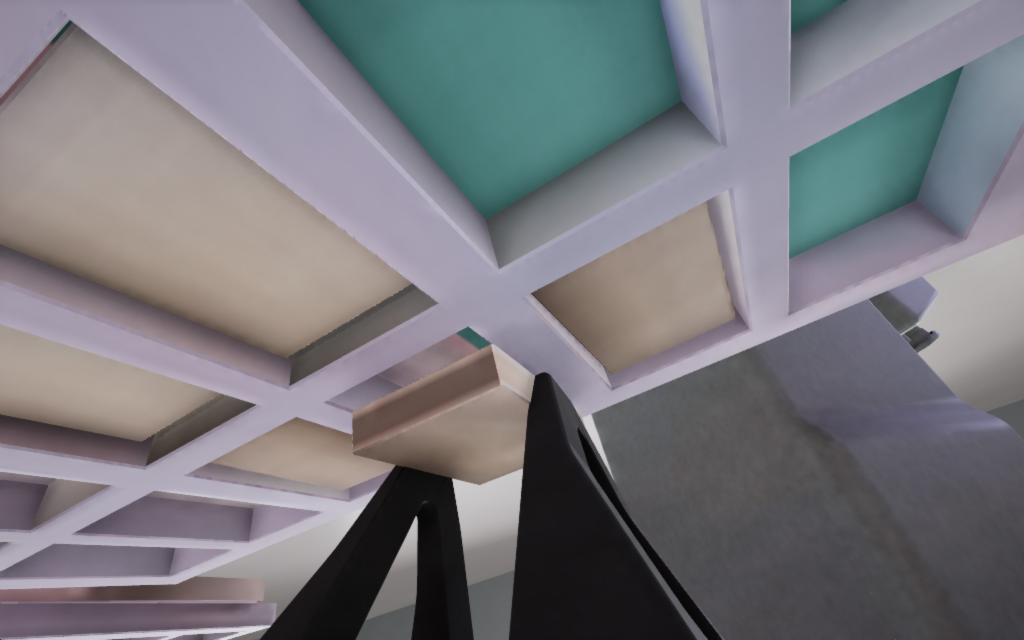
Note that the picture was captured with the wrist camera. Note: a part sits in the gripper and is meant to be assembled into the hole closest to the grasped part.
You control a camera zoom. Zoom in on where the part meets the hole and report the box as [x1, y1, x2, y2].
[170, 100, 650, 580]
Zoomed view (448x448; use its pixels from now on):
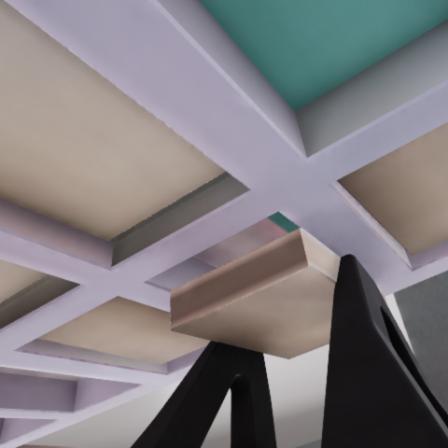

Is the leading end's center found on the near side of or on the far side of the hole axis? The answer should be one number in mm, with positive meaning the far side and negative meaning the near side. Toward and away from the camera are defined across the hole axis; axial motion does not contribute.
-2.3

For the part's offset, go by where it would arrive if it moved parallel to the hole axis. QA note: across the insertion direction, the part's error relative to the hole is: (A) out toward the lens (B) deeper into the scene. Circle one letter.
A

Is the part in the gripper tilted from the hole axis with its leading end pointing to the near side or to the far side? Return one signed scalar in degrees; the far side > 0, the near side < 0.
-2

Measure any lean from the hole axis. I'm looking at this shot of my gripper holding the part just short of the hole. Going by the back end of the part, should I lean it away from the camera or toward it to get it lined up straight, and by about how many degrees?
Toward the camera, 2°

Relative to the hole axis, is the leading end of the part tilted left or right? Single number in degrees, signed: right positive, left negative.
-1

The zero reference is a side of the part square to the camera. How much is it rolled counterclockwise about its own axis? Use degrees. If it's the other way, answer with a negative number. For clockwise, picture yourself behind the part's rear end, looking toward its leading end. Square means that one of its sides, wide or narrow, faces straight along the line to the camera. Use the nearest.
+27
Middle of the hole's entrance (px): (275, 283)
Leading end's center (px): (290, 289)
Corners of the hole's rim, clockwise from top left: (144, 282), (278, 211), (375, 285), (273, 329)
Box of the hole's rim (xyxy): [144, 211, 375, 329]
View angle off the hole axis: 64 degrees
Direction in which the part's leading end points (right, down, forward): [-0.22, -0.80, 0.56]

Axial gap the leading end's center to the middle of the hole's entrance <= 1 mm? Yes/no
No
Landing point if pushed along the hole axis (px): (287, 277)
